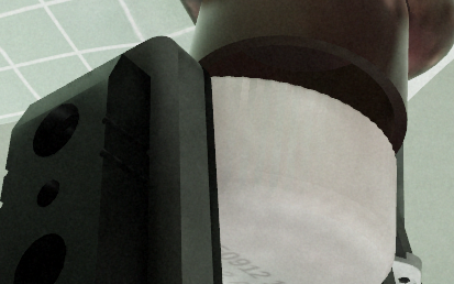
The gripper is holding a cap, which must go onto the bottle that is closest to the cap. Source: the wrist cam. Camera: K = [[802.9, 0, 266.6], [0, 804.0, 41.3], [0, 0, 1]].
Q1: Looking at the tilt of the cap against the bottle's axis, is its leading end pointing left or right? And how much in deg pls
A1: 2° left
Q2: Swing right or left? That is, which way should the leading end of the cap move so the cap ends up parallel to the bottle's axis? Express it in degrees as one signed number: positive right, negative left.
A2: 2
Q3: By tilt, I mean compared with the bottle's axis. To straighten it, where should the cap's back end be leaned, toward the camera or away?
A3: It should be leaned toward the camera.
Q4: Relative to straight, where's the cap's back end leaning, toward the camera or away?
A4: It's leaning away from the camera.
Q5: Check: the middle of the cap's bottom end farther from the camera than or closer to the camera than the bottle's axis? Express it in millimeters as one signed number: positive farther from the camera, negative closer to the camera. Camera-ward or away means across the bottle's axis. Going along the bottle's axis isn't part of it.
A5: 0.6
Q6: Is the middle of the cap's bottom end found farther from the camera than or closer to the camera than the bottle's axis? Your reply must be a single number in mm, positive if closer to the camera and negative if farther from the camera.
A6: -0.6
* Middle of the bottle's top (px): [289, 121]
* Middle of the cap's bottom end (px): [249, 158]
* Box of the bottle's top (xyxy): [176, 36, 405, 190]
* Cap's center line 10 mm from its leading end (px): [241, 223]
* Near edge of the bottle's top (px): [303, 36]
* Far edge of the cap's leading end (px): [241, 220]
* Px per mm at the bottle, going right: 6.7
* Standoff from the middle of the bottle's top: 7.5 mm
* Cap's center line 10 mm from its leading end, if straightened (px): [239, 217]
